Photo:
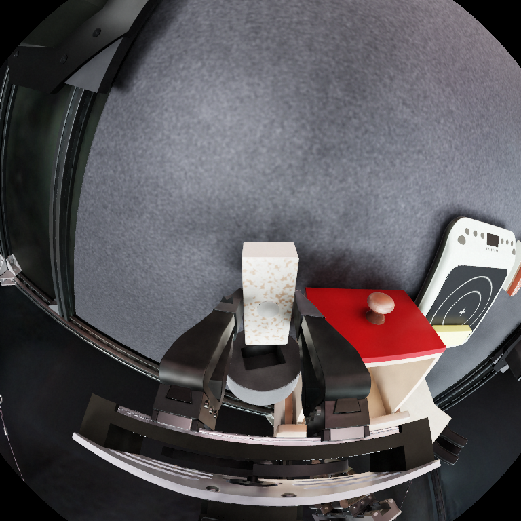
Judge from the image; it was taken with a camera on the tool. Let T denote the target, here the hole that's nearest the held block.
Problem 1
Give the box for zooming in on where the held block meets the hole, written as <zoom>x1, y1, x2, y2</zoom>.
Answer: <zoom>160, 230, 360, 430</zoom>
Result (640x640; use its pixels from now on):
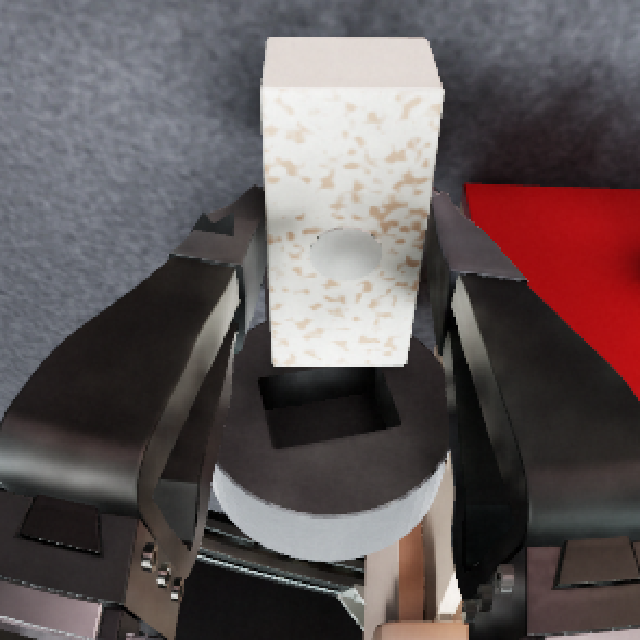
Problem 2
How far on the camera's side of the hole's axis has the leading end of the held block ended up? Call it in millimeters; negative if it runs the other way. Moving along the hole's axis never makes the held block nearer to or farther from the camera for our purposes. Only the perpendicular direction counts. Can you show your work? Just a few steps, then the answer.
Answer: Leading end at (338,334), hole at (328,402)
Gap along the axis ≈ 24.8 mm
Pushed straight in, it lands at (335,394)
Its miss has a component of 8.7 px farther from the camera
Scale that way ≈ 3.07 px/mm
Offset = 8.7 / 3.07 = 2.8 mm
Final answer: -2.8
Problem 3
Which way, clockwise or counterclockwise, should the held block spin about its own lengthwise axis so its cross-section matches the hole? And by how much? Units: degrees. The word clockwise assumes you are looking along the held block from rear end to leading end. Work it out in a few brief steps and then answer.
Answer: Across its leading end, its midline runs from (274,334) to (402,333)
Matched to the hole, that would run from (275,345) to (399,323)
So it's rolled about 12° clockwise
Final answer: 12° counterclockwise
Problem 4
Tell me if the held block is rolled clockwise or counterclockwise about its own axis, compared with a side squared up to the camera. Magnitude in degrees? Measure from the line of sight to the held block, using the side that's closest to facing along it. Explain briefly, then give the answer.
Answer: Across its leading end, its midline runs from (274,334) to (402,333)
Square to the camera, that would run from (274,331) to (402,337)
So it's rolled about 4° counterclockwise
Final answer: 4° counterclockwise
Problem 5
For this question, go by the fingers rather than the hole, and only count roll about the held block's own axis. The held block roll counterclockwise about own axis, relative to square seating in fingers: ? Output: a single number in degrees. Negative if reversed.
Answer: 5
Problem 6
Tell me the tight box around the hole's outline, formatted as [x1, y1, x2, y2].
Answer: [257, 358, 402, 449]
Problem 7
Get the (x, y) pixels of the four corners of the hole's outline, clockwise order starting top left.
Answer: (257,378), (377,358), (402,425), (272,449)
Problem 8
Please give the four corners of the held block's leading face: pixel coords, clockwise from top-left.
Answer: (275,303), (398,303), (406,366), (272,368)
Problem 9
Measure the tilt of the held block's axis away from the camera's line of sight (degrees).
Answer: 40
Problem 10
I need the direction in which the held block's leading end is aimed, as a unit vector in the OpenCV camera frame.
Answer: [-0.01, 0.86, 0.51]
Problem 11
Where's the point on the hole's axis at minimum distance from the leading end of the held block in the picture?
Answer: (330,343)
